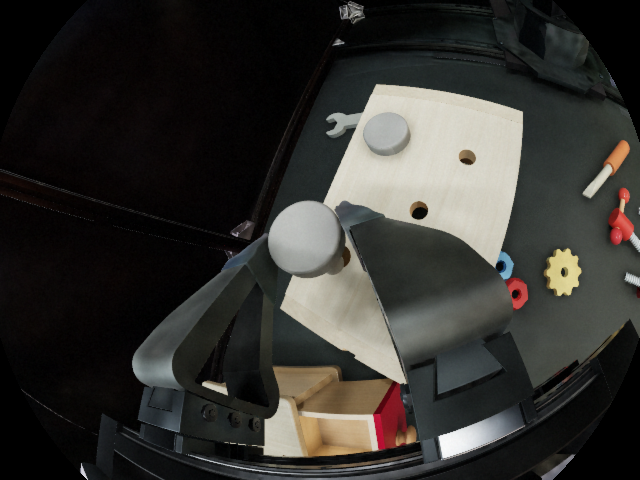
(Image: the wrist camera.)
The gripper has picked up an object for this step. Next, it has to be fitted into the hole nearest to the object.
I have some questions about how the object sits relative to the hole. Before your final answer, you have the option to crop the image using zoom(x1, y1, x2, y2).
zoom(270, 200, 370, 300)
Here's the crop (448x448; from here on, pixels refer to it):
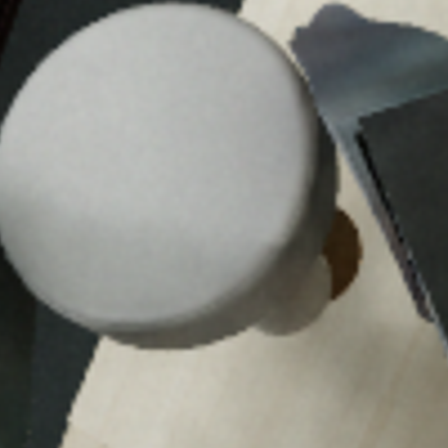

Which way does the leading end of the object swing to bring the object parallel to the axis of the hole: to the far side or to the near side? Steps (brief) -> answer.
Leading end at [282, 286]
50 mm back along its center line: [159, 171]
If it were straight, that would be at [65, 243]
The difference has a component of 65.4 px to the near side
At about 8.04 px/mm, that's 65.4 / 8.04 = 8.1 mm
Its back end leans asin(8.1 / 50) = 9° that way, so its leading end points to the far side
Final answer: near side

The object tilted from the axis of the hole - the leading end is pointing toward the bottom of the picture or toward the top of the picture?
down
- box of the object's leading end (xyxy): [234, 238, 332, 336]
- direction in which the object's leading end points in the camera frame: [0.29, 0.32, 0.90]
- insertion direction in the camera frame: [0.49, 0.18, 0.85]
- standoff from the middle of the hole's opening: 10.6 mm
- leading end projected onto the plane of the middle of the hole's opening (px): [313, 292]
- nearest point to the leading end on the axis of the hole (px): [282, 245]
